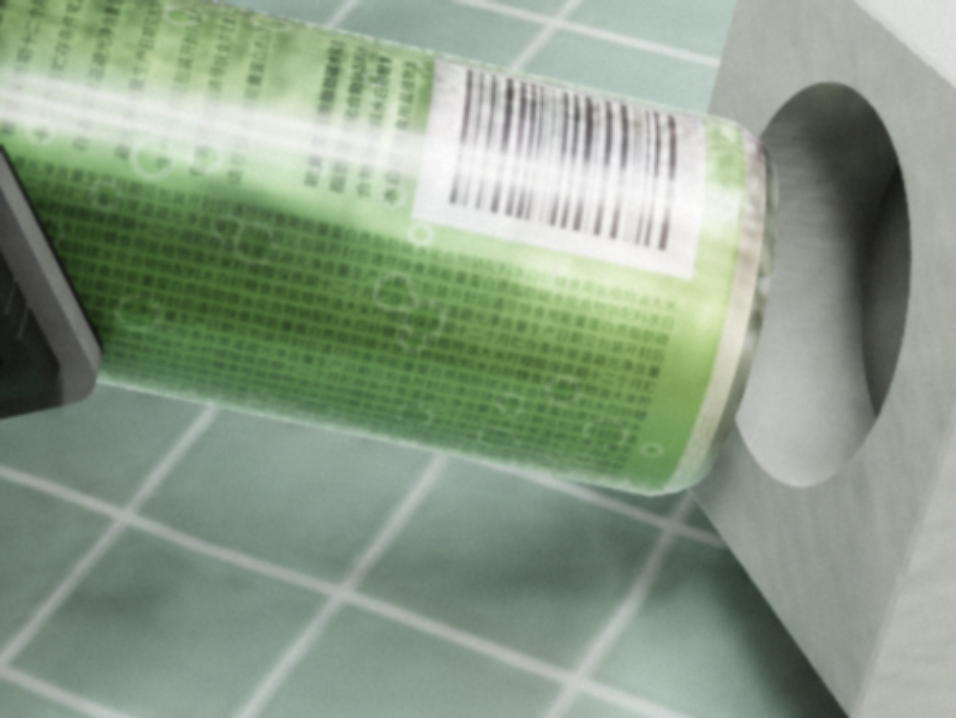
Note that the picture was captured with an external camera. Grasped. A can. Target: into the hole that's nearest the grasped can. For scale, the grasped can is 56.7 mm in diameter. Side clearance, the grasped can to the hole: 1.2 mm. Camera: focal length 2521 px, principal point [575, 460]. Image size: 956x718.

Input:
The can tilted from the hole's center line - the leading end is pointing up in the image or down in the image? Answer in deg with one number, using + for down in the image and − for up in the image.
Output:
8
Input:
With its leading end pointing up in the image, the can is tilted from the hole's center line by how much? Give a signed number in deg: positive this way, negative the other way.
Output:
-8
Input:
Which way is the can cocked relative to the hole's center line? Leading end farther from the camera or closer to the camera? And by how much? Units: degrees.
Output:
14° closer
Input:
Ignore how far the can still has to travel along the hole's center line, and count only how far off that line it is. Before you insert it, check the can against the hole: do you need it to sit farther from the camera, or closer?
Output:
Closer
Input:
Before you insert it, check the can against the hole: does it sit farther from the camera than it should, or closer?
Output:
Farther
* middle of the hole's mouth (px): [807, 284]
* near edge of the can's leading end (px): [767, 314]
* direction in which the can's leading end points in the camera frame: [0.97, 0.20, 0.16]
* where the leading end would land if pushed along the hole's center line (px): [777, 320]
